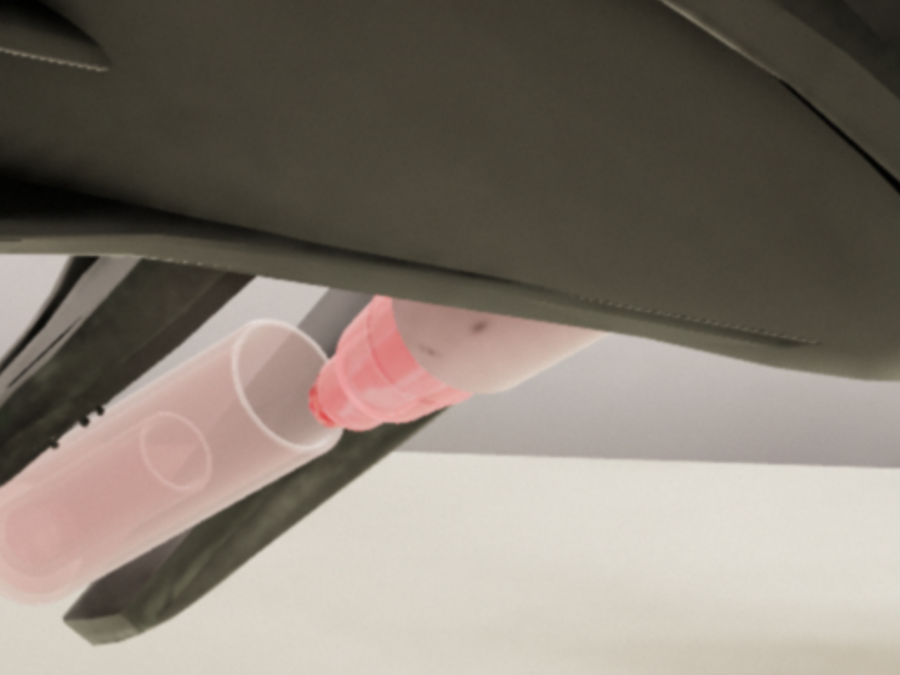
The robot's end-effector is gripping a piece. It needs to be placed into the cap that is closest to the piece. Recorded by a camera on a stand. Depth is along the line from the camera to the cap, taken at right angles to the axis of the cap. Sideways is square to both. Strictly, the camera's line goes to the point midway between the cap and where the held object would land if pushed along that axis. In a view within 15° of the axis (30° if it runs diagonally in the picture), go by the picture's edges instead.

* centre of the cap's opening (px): (290, 386)
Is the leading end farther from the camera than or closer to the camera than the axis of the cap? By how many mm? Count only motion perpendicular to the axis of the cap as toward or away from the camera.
7.7 mm closer
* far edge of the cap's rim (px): (326, 366)
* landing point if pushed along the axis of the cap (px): (253, 448)
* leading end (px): (322, 409)
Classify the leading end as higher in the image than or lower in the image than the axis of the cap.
lower
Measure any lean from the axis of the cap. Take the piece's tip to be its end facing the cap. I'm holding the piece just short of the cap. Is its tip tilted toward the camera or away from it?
Away from the camera.
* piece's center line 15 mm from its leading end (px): (398, 356)
